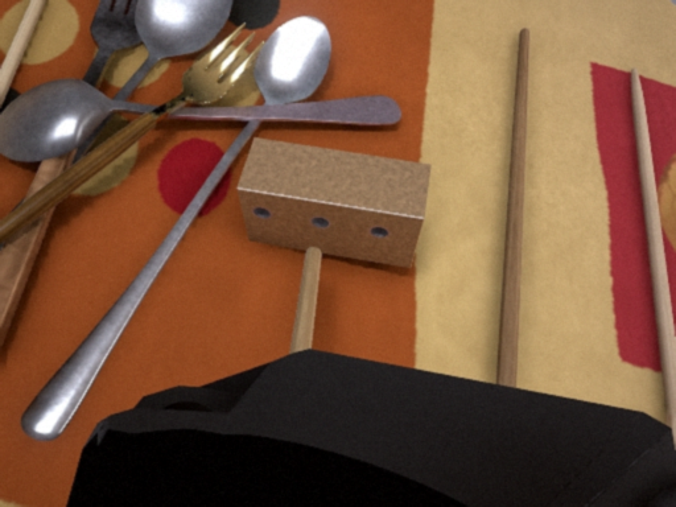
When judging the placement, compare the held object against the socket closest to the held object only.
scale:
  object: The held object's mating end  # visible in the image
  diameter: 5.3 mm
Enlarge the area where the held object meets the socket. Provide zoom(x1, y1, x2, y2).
zoom(210, 180, 390, 360)
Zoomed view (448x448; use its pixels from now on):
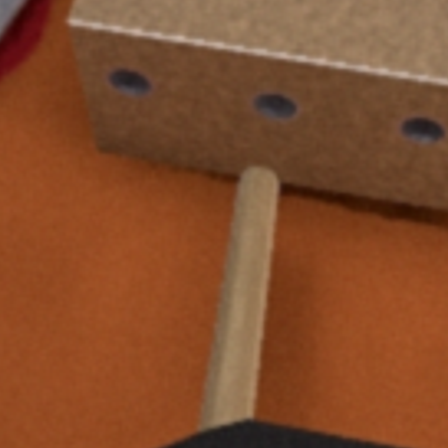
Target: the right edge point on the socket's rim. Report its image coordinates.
(296, 111)
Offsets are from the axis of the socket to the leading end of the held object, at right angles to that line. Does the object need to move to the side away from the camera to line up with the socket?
Yes
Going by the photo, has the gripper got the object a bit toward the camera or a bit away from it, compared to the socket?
A bit toward the camera, 4.7 mm.
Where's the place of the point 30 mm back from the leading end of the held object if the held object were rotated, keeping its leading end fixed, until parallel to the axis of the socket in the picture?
(209, 387)
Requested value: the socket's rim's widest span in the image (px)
44 px
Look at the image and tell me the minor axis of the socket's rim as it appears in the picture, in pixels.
24 px
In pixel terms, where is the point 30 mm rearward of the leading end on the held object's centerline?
(235, 355)
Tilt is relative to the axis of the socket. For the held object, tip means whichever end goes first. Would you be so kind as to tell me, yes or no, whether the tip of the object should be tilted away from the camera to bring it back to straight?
No
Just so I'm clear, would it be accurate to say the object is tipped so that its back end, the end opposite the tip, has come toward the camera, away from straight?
Yes
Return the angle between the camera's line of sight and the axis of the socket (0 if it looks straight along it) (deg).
58°
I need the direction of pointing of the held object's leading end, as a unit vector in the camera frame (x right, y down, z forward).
[0.06, -0.69, 0.72]
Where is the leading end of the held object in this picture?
(259, 177)
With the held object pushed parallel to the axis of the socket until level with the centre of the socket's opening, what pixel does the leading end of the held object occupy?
(281, 88)
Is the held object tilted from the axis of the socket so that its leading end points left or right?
Left
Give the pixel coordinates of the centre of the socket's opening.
(275, 106)
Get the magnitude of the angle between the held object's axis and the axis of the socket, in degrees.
17°
